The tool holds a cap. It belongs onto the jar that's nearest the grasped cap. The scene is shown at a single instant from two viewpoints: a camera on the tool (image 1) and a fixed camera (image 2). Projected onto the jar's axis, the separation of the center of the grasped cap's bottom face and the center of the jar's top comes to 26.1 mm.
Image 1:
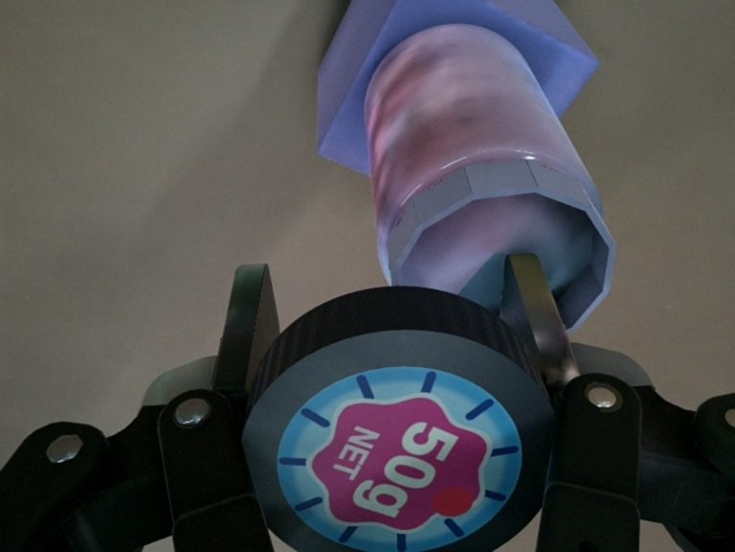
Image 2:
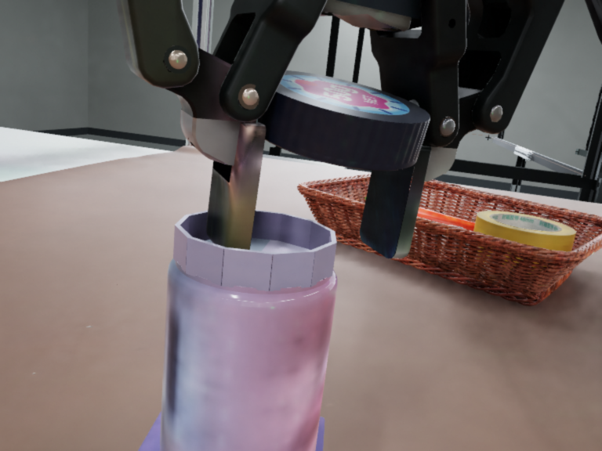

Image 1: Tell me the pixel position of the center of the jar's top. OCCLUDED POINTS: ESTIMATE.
[501, 282]

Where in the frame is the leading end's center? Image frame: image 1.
[395, 413]

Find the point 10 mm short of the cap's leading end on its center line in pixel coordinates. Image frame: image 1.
[399, 451]

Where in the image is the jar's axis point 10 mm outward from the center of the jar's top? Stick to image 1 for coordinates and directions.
[512, 316]

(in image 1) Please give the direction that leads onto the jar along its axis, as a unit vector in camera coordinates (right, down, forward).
[-0.05, -0.64, 0.76]

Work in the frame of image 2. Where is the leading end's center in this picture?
[332, 138]

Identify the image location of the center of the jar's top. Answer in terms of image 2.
[258, 228]

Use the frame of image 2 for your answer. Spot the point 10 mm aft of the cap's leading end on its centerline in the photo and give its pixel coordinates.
[340, 105]

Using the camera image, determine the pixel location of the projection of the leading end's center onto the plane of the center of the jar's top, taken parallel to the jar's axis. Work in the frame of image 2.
[322, 221]

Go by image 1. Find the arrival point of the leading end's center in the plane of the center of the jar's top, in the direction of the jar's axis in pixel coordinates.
[385, 312]

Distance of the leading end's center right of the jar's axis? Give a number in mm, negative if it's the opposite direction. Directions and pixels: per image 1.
-24.4

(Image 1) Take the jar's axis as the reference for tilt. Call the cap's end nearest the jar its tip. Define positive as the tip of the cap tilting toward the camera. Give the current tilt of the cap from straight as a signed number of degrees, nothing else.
-13

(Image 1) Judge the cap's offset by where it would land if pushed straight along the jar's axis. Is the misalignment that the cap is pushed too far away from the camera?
Yes

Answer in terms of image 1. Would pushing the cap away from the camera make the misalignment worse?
Yes

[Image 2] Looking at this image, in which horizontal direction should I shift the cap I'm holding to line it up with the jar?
To the left.

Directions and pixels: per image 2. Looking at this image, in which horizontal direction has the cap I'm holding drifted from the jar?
To the right.
